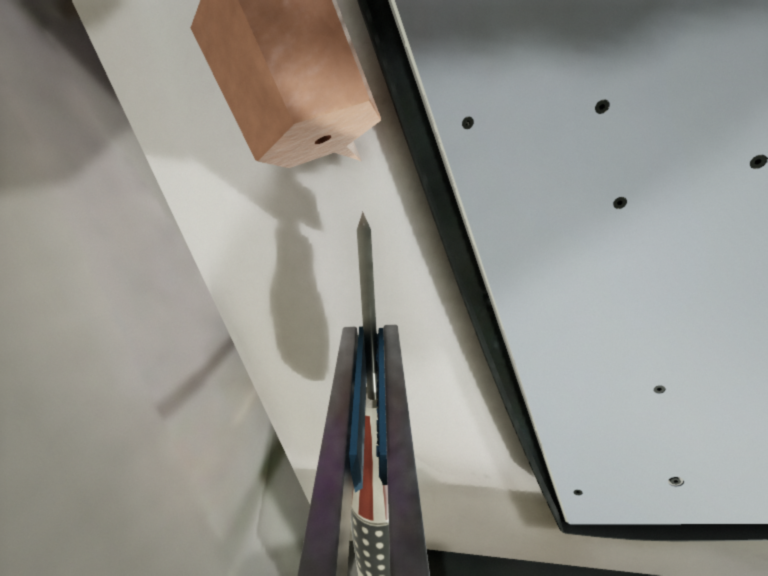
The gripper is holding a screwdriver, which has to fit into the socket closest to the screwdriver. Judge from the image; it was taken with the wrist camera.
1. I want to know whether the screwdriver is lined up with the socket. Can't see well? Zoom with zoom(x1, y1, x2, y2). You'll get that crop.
zoom(270, 90, 470, 290)
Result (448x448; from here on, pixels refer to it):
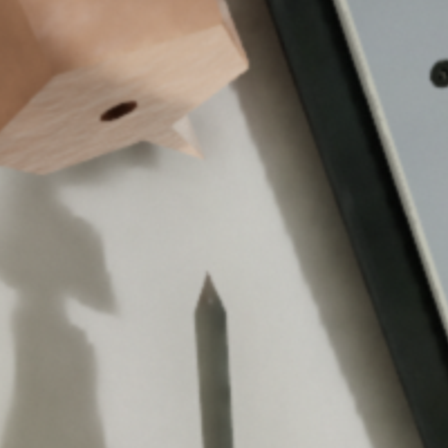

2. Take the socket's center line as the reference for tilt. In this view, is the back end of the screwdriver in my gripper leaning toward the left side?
Yes

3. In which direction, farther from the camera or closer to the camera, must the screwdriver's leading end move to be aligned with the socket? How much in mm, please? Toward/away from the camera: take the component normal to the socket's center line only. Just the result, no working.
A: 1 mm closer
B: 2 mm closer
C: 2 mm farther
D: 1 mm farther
B
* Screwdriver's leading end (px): x=207, y=270
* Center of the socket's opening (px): x=118, y=111
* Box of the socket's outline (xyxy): [99, 101, 137, 121]
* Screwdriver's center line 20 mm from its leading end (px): x=214, y=388
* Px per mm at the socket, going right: 6.4
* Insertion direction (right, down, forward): [-0.39, -0.89, -0.23]
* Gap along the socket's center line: 27 mm
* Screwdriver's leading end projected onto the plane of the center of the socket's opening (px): x=138, y=107
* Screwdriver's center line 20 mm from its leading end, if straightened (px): x=253, y=379
